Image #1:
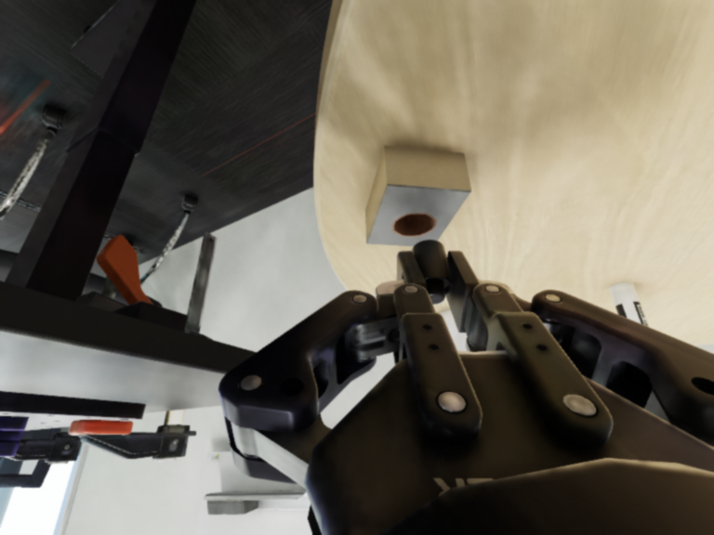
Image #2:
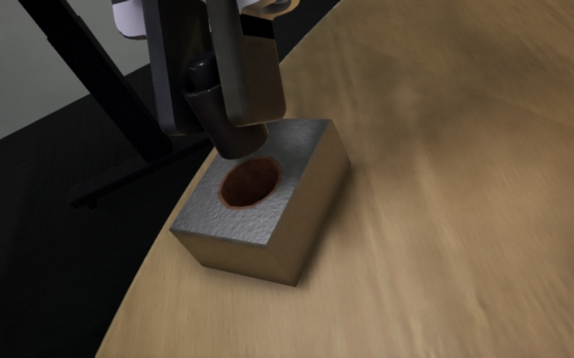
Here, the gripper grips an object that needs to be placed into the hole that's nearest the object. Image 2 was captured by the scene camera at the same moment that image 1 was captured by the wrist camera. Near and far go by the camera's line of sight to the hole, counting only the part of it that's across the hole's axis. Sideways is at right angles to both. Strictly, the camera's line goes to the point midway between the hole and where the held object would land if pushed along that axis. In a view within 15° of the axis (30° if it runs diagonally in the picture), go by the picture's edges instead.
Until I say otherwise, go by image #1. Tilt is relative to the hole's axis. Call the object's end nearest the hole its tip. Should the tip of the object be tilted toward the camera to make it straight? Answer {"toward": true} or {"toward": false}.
{"toward": true}

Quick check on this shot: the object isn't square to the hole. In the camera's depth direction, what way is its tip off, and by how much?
Away from the camera, 11°

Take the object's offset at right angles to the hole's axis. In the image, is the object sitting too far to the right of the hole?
Yes

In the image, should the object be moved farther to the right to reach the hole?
No

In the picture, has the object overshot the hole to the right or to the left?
It has overshot to the right.
